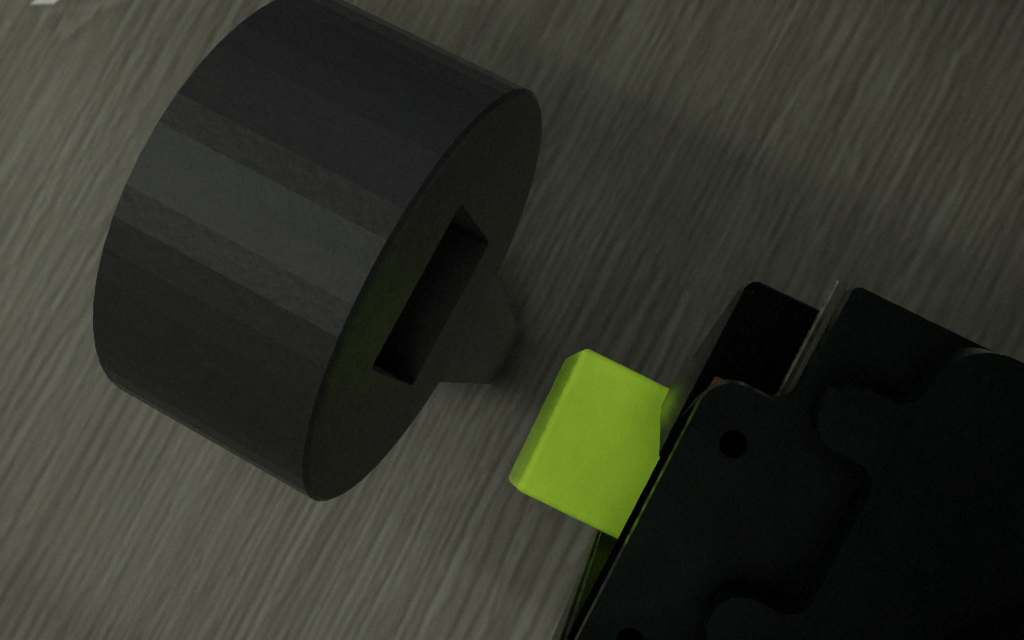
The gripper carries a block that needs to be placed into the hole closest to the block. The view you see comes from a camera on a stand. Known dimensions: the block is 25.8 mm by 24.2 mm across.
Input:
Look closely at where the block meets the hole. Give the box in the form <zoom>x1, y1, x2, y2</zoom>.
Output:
<zoom>150, 0, 720, 570</zoom>
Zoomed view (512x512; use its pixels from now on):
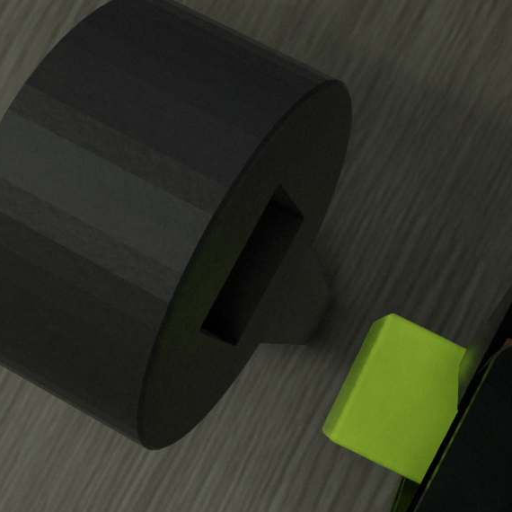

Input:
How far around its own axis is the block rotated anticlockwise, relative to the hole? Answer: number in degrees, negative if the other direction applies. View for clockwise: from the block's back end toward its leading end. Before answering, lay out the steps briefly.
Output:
Across its leading end, its midline runs from [323, 435] to [381, 315]
Matched to the hole, that would run from [323, 435] to [382, 315]
So it's rolled about 2° clockwise
=> -2

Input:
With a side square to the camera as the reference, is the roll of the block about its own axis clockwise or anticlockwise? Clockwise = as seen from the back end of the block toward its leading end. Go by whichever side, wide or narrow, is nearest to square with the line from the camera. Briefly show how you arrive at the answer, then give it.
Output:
Across its leading end, its midline runs from [323, 435] to [381, 315]
Square to the camera, that would run from [323, 435] to [382, 315]
So it's rolled about 2° clockwise
=> Clockwise

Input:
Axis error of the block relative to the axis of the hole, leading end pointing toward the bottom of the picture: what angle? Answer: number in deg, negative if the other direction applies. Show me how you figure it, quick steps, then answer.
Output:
Leading end at [353, 374]
10 mm back along its center line: [402, 399]
If it were straight, that would be at [401, 401]
The difference has a component of 1.8 px toward the top of the picture
At about 5.54 px/mm, that's 1.8 / 5.54 = 0.3 mm
Its back end leans asin(0.3 / 10) = 2° that way, so its leading end points toward the bottom of the picture
=> 2

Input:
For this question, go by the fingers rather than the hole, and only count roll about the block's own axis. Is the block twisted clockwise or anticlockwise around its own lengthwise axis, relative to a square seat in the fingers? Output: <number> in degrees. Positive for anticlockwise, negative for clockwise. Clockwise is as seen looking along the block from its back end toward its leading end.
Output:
-12

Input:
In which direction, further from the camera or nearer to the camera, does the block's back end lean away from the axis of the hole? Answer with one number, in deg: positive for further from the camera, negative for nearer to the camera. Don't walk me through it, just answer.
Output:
11
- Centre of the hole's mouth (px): [255, 270]
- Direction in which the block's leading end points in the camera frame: [-0.90, -0.44, -0.02]
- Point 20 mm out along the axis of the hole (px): [350, 320]
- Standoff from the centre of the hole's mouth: 24.9 mm
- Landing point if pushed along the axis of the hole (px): [235, 311]
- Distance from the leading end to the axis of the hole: 8.6 mm
